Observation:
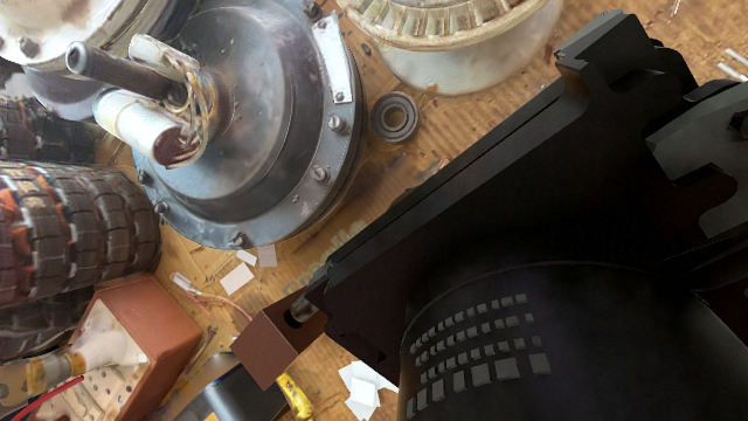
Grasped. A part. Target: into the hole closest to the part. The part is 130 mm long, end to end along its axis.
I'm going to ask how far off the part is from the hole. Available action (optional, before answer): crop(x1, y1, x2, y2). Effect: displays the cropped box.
crop(230, 240, 350, 360)
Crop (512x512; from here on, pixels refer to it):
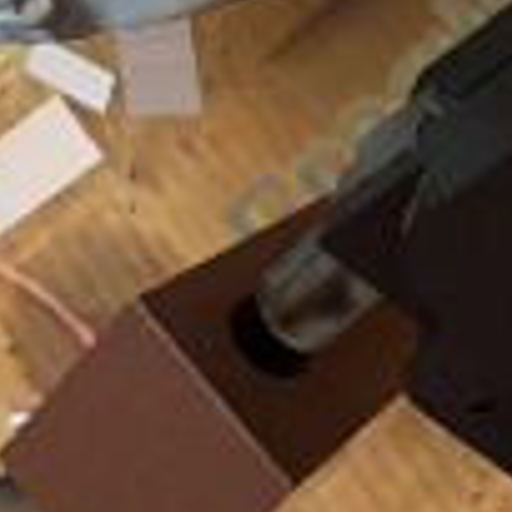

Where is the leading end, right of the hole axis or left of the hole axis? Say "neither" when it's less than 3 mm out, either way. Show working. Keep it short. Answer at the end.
Leading end at [287, 318], hole at [272, 335]
Gap along the axis ≈ 3.7 mm
Pushed straight in, it lands at [273, 333]
Its miss has a component of 0.0 px right
Scale that way ≈ 6.58 px/mm
Offset = 0.0 / 6.58 = 0.0 mm
So: neither
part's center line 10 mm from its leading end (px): [329, 279]
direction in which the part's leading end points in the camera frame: [-0.69, 0.67, 0.26]
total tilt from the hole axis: 4 degrees
